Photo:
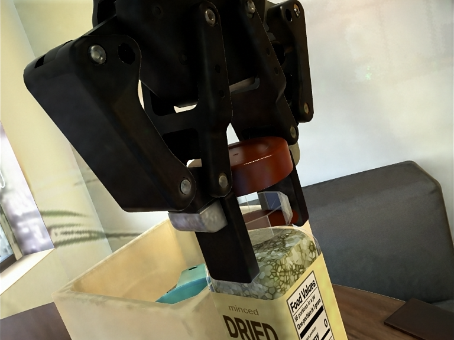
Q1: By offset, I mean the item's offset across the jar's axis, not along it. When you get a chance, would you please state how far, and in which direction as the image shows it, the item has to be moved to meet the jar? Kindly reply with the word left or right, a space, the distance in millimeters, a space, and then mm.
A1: left 3 mm
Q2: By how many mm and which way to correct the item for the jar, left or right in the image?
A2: 3 mm left
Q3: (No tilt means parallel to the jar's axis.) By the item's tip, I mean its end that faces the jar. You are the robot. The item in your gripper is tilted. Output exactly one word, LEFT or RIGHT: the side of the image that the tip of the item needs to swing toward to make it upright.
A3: RIGHT
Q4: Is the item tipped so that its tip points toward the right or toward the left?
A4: Its tip points toward the left.
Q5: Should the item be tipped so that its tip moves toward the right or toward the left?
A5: Its tip should move toward the right.
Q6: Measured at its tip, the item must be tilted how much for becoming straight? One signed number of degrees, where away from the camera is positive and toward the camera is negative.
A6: -2.6°
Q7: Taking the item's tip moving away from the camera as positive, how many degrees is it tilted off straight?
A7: 2.6°
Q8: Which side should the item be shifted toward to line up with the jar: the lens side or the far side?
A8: the far side
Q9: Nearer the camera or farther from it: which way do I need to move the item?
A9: Farther from it.
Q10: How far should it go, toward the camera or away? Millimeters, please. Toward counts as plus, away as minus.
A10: -3 mm
